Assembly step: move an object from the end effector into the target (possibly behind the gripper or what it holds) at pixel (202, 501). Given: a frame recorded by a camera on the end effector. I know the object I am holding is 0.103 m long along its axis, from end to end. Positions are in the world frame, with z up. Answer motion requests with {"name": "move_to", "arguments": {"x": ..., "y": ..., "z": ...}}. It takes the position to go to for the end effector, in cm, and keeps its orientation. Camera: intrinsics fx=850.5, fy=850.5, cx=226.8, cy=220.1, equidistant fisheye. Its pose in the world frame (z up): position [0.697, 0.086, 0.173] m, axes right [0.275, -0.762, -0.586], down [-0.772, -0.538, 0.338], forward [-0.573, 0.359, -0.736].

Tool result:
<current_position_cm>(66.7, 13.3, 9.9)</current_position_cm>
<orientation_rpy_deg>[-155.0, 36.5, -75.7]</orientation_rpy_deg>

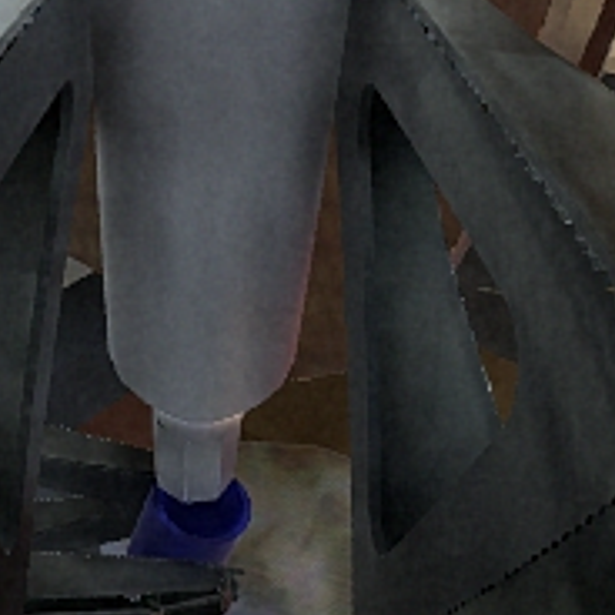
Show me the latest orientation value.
[-155.0, 36.5, -75.7]

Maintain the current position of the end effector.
{"name": "move_to", "arguments": {"x": 66.7, "y": 13.3, "z": 9.9}}
